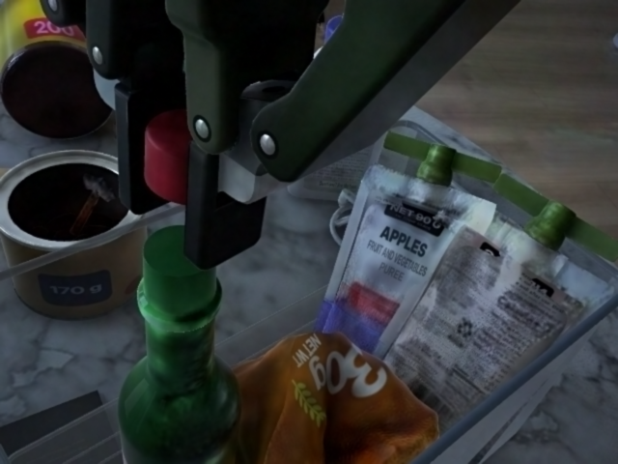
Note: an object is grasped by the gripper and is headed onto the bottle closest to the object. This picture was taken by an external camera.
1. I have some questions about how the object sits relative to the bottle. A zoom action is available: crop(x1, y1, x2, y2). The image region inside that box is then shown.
crop(90, 120, 300, 330)
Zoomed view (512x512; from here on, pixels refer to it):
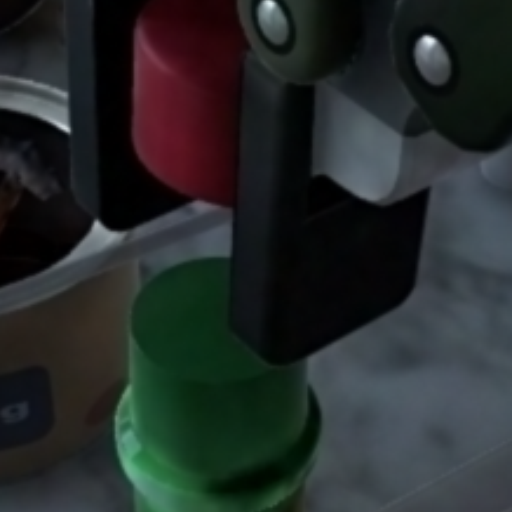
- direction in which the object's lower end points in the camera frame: [-0.19, 0.75, 0.63]
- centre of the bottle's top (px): (220, 316)
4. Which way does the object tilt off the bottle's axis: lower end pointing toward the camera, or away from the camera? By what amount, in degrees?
toward, 3°
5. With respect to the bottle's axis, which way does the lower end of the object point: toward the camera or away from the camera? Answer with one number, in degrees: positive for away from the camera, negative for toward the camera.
-3
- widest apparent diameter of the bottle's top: 181 px
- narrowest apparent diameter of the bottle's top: 127 px
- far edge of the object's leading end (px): (248, 78)
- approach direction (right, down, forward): [-0.14, 0.72, 0.68]
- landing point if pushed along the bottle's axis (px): (245, 320)
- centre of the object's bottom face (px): (248, 142)
